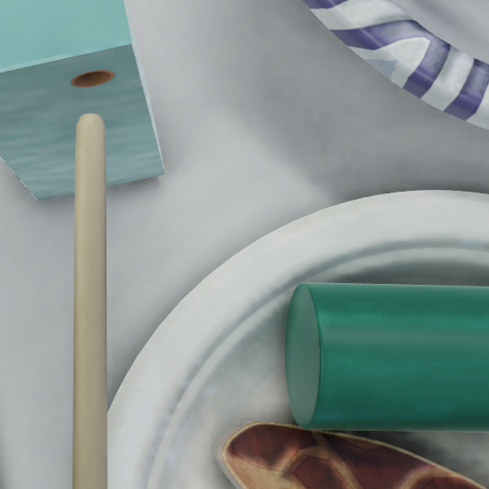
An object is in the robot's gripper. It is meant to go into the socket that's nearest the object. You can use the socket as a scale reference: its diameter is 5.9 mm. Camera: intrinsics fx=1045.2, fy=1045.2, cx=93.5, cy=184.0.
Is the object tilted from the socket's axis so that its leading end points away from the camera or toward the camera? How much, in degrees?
Away, 5°

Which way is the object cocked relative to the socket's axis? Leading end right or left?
Right

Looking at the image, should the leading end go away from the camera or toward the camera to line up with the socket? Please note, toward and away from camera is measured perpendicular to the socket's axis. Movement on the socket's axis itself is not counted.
Away

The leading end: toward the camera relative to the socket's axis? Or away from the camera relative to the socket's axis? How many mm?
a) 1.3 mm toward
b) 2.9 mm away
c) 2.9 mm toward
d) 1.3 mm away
c

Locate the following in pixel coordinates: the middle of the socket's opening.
(92, 78)

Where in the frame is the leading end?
(90, 117)

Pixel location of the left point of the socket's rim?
(74, 82)

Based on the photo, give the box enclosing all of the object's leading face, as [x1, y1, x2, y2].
[76, 112, 105, 122]

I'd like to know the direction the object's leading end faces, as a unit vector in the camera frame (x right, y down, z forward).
[0.00, -0.95, 0.32]

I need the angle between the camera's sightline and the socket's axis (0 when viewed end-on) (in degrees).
70°

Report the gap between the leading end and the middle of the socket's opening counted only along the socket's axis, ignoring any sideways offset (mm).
7.3 mm

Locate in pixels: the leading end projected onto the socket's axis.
(100, 121)

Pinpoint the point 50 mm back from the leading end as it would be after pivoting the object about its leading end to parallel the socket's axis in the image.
(153, 442)

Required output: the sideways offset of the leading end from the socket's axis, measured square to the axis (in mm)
3.3 mm
